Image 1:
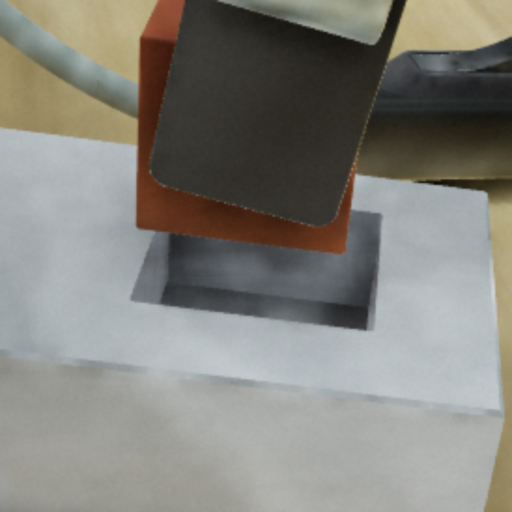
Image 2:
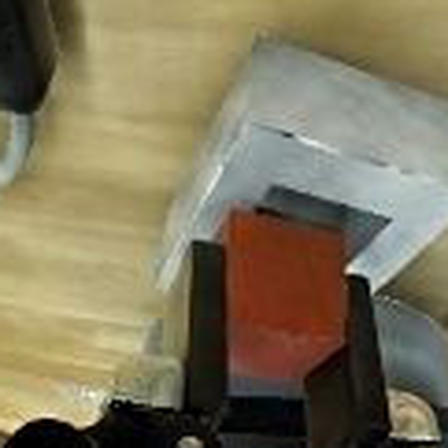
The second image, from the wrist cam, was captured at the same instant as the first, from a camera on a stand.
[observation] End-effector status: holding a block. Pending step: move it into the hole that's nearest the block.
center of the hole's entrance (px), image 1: [265, 253]
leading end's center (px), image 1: [253, 190]
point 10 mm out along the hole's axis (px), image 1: [272, 183]
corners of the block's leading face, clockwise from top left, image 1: [172, 130], [357, 154], [344, 256], [134, 230]
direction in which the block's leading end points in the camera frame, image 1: [-0.13, 0.83, 0.54]
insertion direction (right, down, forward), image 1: [-0.14, 0.86, 0.50]
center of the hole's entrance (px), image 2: [306, 235]
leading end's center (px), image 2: [267, 249]
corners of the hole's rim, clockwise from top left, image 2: [271, 183], [394, 218], [336, 278], [226, 249]
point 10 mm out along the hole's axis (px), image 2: [305, 274]
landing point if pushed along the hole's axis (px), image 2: [269, 232]
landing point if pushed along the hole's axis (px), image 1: [250, 219]
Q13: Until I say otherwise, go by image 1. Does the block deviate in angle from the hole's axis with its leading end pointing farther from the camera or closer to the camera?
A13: farther
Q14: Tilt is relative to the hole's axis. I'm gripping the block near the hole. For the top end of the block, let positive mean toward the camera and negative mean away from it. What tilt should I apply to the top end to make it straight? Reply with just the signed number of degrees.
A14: -3
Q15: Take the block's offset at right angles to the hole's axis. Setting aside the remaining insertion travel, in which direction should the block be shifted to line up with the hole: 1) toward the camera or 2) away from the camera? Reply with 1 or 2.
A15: 1
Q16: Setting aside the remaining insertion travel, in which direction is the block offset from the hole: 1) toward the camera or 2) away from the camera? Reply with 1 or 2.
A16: 2
